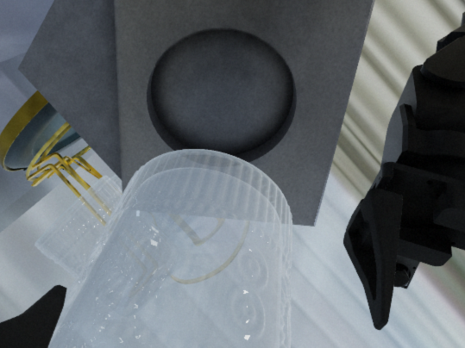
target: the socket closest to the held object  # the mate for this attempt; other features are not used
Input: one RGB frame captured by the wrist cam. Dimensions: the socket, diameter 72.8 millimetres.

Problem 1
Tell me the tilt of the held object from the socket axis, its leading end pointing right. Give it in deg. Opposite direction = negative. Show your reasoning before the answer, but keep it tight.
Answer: Leading end at (210, 203)
50 mm back along its center line: (180, 313)
If it were straight, that would be at (202, 297)
The difference has a component of 21.1 px left
At about 2.96 px/mm, that's 21.1 / 2.96 = 7.1 mm
Its tail end leans asin(7.1 / 50) = 8° that way, so its leading end points right
So: 8
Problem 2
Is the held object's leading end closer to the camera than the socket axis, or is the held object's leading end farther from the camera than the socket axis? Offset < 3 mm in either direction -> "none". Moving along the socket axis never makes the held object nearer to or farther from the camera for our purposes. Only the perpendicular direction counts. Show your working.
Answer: Leading end at (210, 203), socket at (221, 103)
Gap along the axis ≈ 38.5 mm
Pushed straight in, it lands at (214, 158)
Its miss has a component of 54.9 px farther from the camera
Scale that way ≈ 1.75 px/mm
Offset = 54.9 / 1.75 = 31.4 mm
So: farther
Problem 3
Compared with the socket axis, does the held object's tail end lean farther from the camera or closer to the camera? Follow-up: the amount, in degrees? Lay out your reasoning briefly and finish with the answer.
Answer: If it were straight, the held object would be seen about 38° from end-on
It's seen about 51° from end-on
Its tail end leans 51 - 38 = 13° farther from the camera, so its leading end points closer to the camera
So: 13° farther
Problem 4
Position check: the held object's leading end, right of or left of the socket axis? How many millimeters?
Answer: 1.1 mm left
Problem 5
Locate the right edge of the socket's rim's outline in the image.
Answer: (295, 109)
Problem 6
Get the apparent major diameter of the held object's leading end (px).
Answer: 152
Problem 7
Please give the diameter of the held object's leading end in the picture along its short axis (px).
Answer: 97
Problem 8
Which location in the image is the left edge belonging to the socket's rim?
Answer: (146, 97)
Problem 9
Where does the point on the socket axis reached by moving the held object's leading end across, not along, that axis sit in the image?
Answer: (218, 141)
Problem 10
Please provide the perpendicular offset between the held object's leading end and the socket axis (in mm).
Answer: 31.5
